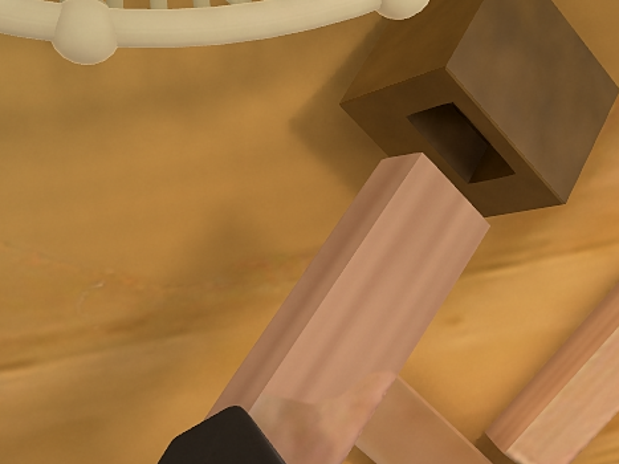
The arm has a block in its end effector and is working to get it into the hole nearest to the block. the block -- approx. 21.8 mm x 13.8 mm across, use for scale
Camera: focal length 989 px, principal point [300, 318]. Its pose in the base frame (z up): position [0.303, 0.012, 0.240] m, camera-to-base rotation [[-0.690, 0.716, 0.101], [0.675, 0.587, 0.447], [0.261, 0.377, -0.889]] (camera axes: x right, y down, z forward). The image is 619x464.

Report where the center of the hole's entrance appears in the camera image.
[460, 145]

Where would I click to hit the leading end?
[436, 191]

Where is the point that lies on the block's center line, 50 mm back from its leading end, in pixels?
[299, 400]

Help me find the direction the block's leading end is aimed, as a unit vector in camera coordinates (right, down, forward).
[0.54, -0.80, 0.28]

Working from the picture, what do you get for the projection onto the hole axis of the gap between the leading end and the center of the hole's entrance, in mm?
22.9 mm

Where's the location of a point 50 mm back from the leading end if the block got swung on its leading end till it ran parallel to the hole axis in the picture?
[320, 405]

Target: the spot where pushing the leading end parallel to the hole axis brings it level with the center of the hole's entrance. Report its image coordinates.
[482, 106]

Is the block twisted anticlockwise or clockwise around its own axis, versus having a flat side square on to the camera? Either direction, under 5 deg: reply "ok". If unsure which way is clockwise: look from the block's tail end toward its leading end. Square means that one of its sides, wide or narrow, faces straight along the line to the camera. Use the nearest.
clockwise

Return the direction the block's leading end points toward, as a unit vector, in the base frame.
[-0.91, 0.02, -0.41]

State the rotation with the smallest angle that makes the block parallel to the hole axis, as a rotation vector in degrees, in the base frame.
[-1, -7, 1]

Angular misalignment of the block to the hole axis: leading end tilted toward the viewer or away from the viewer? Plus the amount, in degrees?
toward, 5 deg

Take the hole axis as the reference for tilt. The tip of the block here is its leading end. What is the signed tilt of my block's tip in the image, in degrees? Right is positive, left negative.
4°

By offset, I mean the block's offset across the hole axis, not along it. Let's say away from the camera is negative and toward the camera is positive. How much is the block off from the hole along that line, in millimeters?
+15.9 mm

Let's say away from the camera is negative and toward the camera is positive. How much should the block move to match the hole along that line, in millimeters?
-15.9 mm
